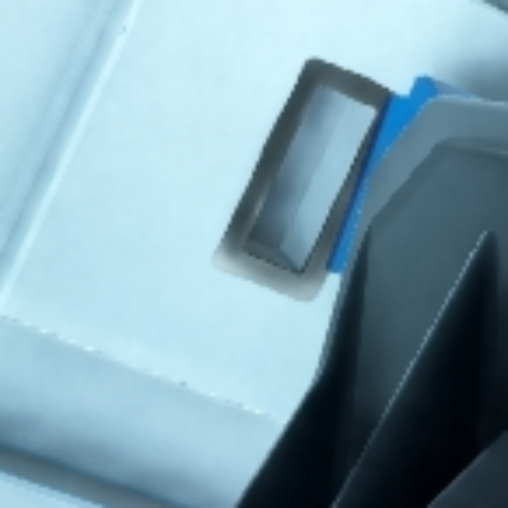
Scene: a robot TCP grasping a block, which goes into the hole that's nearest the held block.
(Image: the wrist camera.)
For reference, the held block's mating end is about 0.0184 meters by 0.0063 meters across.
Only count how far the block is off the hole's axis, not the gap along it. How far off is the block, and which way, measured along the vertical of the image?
1 mm toward the top
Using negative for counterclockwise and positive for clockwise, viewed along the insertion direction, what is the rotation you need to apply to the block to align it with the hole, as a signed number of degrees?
+2°
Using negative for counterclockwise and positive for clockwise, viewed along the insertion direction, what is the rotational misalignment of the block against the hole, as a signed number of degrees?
-2°
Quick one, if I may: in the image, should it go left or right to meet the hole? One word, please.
left
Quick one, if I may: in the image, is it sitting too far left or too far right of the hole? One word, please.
right
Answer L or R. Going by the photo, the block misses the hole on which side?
R
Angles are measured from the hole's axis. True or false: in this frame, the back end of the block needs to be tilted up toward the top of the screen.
False
